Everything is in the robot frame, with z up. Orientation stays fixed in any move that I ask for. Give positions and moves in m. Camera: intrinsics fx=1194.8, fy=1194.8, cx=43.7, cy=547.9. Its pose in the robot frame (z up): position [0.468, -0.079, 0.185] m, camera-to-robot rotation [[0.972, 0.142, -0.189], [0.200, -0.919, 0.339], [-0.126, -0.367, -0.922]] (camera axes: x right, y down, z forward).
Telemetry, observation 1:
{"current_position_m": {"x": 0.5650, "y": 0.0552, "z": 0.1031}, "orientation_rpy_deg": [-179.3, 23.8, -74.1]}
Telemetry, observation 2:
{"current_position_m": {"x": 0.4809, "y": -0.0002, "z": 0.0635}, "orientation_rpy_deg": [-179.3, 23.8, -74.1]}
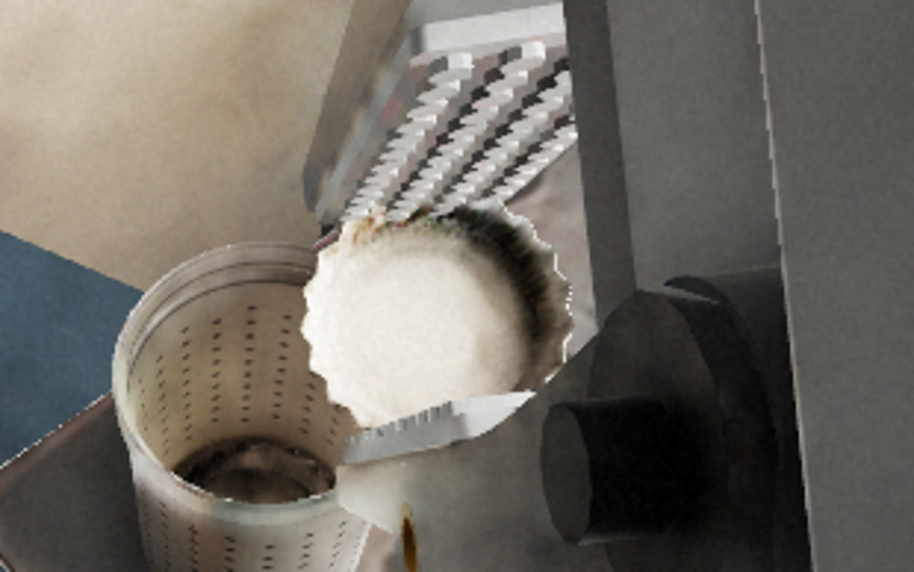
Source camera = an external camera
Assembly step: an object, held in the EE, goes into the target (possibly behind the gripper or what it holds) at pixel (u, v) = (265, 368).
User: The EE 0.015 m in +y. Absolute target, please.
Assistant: {"x": 0.4809, "y": 0.0148, "z": 0.0635}
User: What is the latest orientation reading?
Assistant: [-179.3, 23.8, -74.1]
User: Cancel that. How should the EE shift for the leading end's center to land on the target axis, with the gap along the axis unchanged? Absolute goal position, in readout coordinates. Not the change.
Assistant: {"x": 0.4633, "y": -0.0038, "z": 0.0635}
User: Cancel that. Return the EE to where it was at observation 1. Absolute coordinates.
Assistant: {"x": 0.5650, "y": 0.0552, "z": 0.1031}
